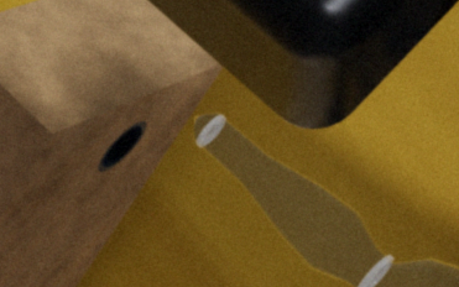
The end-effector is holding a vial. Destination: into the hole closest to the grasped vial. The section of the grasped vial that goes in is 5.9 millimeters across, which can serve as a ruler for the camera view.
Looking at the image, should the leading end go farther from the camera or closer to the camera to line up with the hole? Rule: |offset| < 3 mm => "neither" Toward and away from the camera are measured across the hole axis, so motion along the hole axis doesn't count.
neither
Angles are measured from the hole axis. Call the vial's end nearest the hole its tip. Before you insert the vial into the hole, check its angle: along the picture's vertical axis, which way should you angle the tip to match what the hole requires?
Up
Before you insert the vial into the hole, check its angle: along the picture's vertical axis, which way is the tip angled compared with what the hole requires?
Down
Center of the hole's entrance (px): (122, 146)
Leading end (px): (194, 116)
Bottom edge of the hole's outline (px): (103, 166)
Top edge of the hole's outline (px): (141, 126)
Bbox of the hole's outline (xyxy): [102, 126, 141, 167]
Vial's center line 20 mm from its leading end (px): (306, 215)
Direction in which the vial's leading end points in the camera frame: [-0.73, -0.66, 0.19]
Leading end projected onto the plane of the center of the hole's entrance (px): (172, 95)
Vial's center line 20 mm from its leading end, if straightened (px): (303, 218)
